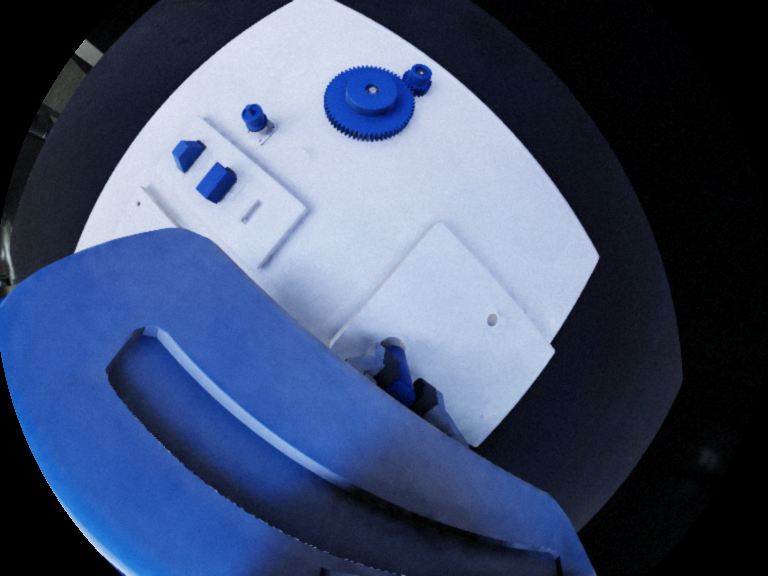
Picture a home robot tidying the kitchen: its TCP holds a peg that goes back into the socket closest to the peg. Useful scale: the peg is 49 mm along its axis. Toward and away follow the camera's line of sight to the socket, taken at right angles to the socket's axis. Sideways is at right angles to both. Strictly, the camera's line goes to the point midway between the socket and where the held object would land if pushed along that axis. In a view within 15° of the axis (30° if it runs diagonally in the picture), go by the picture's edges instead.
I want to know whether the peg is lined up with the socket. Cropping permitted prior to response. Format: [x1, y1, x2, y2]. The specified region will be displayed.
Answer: [350, 310, 450, 410]
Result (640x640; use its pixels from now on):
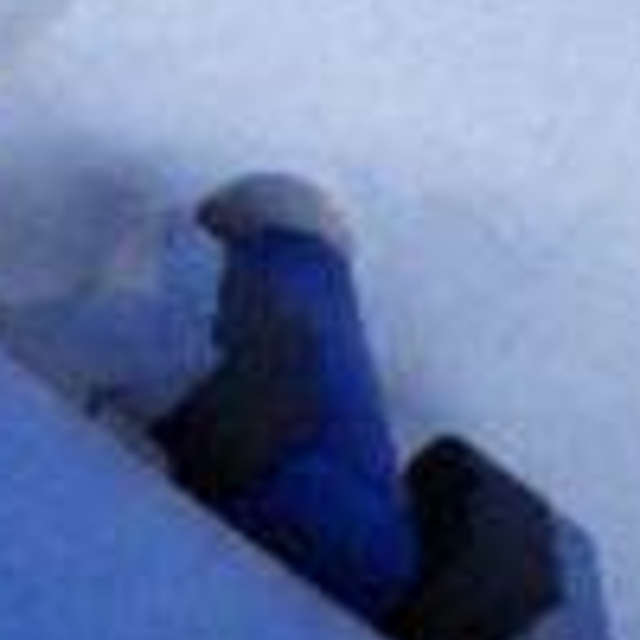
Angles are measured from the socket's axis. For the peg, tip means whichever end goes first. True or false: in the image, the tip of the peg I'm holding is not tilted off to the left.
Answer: True
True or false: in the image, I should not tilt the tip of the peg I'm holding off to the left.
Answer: False
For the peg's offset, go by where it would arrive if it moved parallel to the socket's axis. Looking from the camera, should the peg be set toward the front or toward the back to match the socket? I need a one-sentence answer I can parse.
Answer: It should be set toward the front.
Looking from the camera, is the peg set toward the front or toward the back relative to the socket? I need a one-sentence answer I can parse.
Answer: It is set toward the back.
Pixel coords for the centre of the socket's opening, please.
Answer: [267, 256]
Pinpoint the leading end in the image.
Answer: [274, 299]
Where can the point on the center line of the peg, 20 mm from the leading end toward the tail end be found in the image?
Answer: [286, 386]
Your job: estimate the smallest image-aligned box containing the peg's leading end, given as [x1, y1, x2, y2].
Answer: [194, 224, 355, 372]
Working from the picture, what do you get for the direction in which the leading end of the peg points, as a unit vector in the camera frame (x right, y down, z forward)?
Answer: [-0.02, -0.13, 0.99]
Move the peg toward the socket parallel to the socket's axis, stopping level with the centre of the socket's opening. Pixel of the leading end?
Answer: [269, 290]
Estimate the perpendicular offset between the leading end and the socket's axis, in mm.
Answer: 3.7
